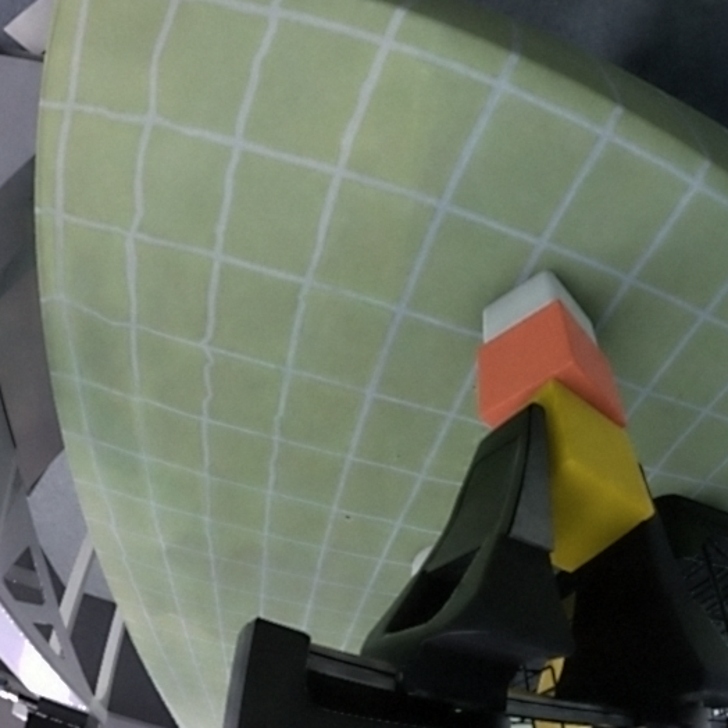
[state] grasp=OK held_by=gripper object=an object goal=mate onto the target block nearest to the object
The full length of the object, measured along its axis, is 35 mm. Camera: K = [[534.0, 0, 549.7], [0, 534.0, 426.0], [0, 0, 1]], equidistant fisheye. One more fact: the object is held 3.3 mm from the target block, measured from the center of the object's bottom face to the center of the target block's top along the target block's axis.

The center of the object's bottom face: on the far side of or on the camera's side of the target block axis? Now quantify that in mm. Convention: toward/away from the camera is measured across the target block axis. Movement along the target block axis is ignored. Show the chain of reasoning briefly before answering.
Leading end at [553, 439], target block at [555, 422]
Gap along the axis ≈ 3.3 mm
Pushed straight on, it lands at [552, 431]
Its miss has a component of 8.4 px away from the camera
Scale that way ≈ 2.18 px/mm
Offset = 8.4 / 2.18 = 3.9 mm
Answer: Far side, 3.9 mm
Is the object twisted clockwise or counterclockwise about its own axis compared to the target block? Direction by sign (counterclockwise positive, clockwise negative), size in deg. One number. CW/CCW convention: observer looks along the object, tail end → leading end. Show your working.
Across its leading end, its midline runs from [518, 470] to [592, 406]
Matched to the target block, that would run from [511, 464] to [598, 412]
So it's rolled about 12° counterclockwise
Answer: 12
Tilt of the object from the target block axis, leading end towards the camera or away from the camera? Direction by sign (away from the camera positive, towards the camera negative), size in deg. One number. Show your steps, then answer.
If it were straight, the object would be seen about 48° from end-on
It's seen about 42° from end-on
Its tail end leans 48 - 42 = 6° towards the camera, so its leading end points away from the camera
Answer: 6
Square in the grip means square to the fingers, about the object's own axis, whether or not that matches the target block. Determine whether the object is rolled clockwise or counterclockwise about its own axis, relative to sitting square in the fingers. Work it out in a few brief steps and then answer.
Across its leading end, its midline runs from [518, 470] to [592, 406]
Square in the fingers, that would run from [521, 471] to [588, 403]
So it's rolled about 5° clockwise
Answer: Clockwise
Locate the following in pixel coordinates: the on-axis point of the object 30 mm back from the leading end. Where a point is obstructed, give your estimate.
[568, 510]
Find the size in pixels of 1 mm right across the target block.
3.2
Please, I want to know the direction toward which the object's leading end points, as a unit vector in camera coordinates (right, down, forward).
[-0.13, -0.63, 0.76]
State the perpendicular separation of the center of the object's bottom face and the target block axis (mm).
4.1 mm
